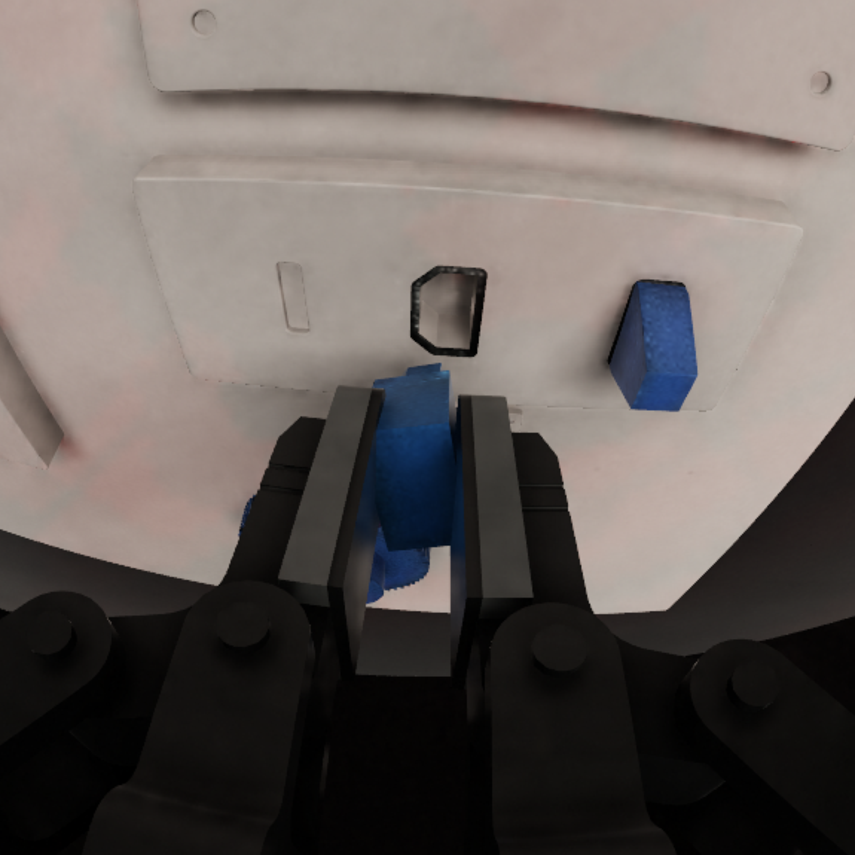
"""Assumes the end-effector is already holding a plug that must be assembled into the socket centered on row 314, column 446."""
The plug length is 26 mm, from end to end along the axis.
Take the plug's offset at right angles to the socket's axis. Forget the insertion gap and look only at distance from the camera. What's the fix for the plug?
Move it toward the camera.

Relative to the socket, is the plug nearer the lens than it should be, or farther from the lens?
Farther

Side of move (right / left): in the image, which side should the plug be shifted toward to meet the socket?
Right

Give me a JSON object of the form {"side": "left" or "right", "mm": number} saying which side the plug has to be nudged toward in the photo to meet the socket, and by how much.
{"side": "right", "mm": 2.5}

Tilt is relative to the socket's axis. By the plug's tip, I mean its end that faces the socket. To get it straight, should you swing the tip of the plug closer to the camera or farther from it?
closer

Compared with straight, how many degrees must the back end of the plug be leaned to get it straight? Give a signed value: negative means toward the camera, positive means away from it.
+24.9°
